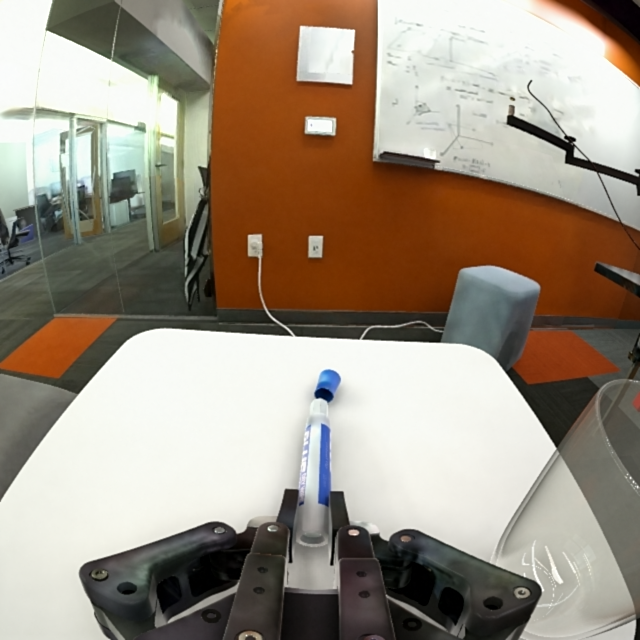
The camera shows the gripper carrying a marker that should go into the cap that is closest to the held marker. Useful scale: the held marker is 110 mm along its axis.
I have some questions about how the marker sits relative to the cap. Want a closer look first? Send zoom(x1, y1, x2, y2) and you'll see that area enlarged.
zoom(280, 360, 380, 460)
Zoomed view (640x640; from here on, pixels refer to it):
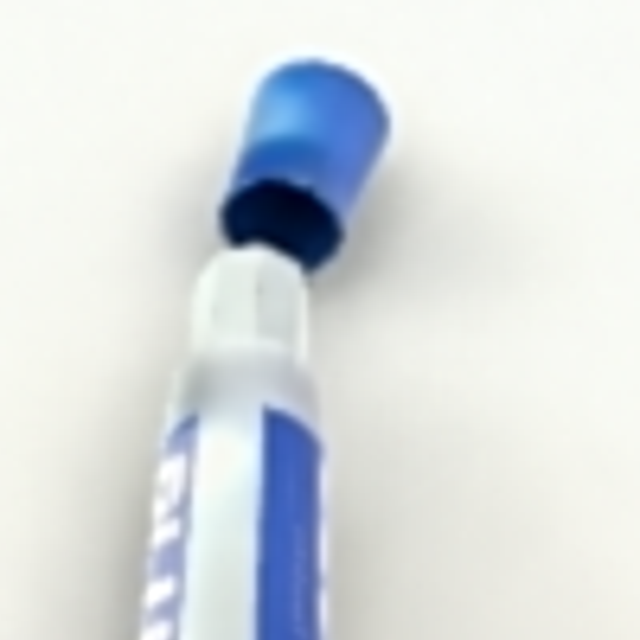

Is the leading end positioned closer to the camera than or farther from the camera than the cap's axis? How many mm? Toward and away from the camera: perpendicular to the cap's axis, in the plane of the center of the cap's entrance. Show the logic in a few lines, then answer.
Leading end at x=252, y=290, cap at x=280, y=225
Gap along the axis ≈ 17.1 mm
Pushed straight in, it lands at x=285, y=202
Its miss has a component of 24.0 px closer to the camera
Scale that way ≈ 6.23 px/mm
Offset = 24.0 / 6.23 = 3.9 mm
=> 3.9 mm closer

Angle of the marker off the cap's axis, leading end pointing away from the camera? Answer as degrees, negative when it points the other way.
+7

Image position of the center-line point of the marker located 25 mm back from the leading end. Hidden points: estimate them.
x=244, y=430

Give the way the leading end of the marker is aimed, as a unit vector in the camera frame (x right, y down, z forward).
[0.03, -0.36, 0.93]

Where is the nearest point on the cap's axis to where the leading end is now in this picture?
x=247, y=314
